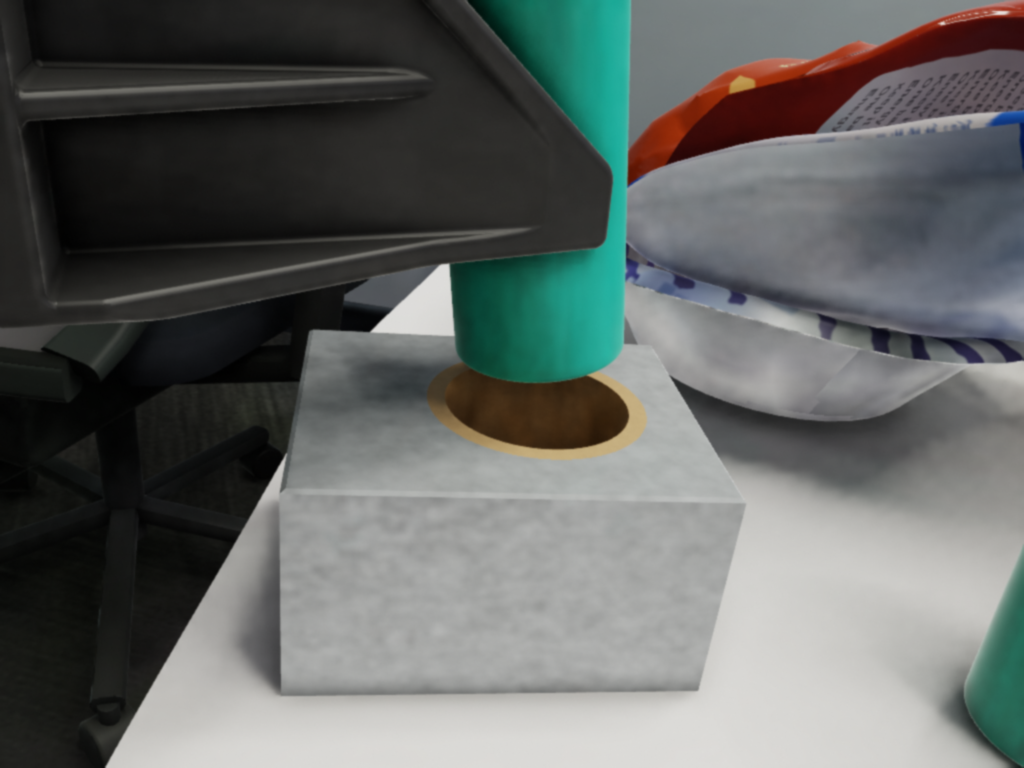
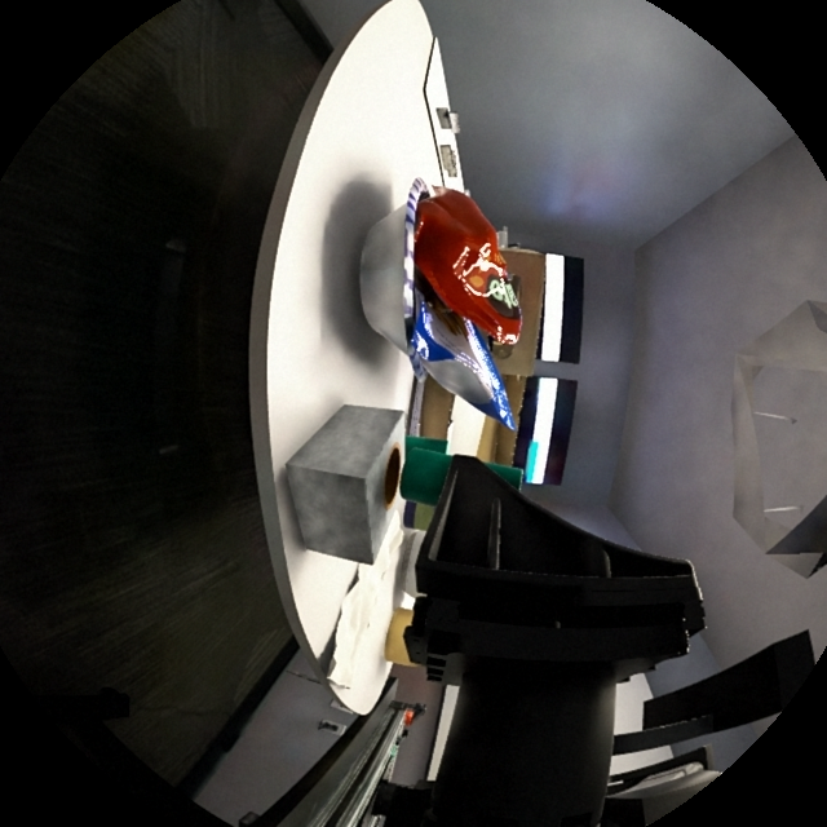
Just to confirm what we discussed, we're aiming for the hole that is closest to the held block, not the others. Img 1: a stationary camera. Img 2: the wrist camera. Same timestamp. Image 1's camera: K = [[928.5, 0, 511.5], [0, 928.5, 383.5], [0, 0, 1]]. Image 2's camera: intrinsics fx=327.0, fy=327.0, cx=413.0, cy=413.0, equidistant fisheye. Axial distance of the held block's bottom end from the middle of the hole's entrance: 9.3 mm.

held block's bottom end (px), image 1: x=539, y=346
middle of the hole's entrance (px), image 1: x=537, y=402
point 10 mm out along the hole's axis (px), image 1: x=543, y=351
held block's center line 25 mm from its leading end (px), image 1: x=535, y=209
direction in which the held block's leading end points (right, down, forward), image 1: [0.04, 0.88, 0.47]
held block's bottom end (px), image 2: x=409, y=473
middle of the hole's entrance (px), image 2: x=393, y=476
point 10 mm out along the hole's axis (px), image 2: x=410, y=478
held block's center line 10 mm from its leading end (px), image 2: x=426, y=477
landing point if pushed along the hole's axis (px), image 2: x=392, y=471
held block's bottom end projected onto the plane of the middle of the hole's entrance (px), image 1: x=533, y=392
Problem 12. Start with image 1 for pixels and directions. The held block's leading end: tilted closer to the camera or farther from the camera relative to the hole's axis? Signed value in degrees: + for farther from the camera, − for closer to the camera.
2
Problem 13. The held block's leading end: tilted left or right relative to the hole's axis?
right
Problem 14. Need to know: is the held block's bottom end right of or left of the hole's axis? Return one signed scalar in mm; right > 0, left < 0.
-0.9
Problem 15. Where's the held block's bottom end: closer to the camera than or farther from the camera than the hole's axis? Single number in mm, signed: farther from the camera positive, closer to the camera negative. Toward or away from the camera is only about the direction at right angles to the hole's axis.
3.5
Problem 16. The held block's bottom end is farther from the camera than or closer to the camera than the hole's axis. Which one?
farther
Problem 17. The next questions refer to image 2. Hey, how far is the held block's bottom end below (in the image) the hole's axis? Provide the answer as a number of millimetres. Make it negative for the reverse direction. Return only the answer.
-2.8
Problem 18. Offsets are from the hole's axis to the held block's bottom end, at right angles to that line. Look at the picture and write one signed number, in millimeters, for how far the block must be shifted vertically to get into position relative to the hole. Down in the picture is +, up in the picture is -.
+2.8 mm
